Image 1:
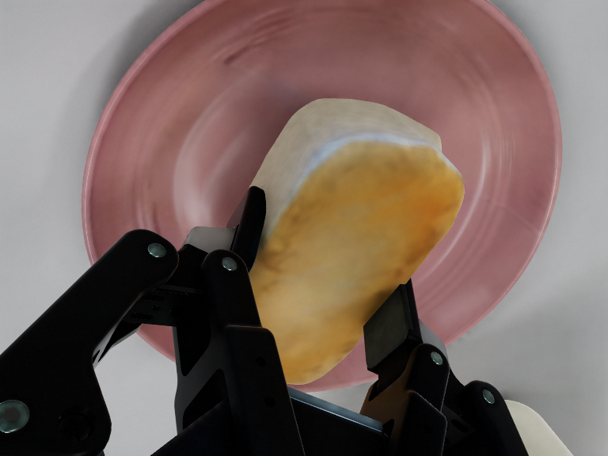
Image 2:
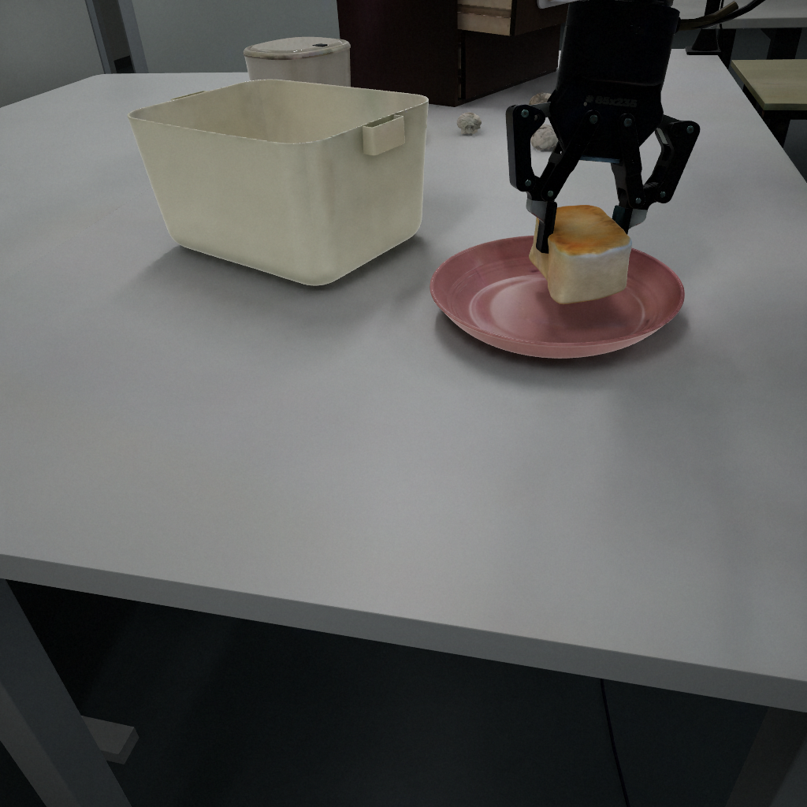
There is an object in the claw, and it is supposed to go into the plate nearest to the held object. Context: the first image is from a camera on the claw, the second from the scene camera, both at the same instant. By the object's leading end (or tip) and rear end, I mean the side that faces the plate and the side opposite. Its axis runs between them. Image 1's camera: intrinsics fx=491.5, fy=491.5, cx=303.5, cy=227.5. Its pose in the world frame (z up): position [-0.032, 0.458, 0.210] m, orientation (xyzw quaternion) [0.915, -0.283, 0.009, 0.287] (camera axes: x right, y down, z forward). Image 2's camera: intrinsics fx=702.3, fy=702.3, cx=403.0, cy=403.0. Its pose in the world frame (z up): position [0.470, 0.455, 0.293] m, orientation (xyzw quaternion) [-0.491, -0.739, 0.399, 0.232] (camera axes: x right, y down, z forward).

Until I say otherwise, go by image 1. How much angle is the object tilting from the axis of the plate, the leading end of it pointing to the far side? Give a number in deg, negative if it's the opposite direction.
-4

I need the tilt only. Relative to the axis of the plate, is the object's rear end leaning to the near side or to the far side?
Far side

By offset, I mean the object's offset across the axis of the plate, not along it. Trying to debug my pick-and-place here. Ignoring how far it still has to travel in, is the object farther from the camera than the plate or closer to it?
Closer

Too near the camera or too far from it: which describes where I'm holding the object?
Too near the camera.

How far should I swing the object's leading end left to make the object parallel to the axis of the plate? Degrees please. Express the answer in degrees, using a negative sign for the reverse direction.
-1

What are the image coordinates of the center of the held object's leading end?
(307, 222)

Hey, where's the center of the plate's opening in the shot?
(338, 230)

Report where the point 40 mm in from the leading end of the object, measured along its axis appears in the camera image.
(334, 290)

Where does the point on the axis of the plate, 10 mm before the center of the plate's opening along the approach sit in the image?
(344, 243)

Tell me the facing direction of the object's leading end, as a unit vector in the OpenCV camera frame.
[-0.22, -0.57, 0.79]

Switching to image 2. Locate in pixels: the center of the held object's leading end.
(576, 273)

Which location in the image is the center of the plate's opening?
(553, 281)

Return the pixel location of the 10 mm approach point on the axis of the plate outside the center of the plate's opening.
(554, 270)

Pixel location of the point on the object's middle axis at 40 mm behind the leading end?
(576, 224)

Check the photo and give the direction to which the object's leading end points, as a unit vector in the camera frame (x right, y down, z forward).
[0.12, 0.83, 0.55]

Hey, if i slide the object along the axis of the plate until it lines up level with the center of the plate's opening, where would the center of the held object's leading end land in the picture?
(575, 280)

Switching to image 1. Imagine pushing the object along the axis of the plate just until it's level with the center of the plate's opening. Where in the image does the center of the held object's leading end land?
(304, 213)

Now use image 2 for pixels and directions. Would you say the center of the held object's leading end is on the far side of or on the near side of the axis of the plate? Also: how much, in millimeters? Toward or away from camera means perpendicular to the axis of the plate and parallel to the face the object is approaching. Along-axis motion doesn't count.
Far side, 4.2 mm

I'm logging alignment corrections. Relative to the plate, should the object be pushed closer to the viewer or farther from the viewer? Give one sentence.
It should be pushed closer to the viewer.
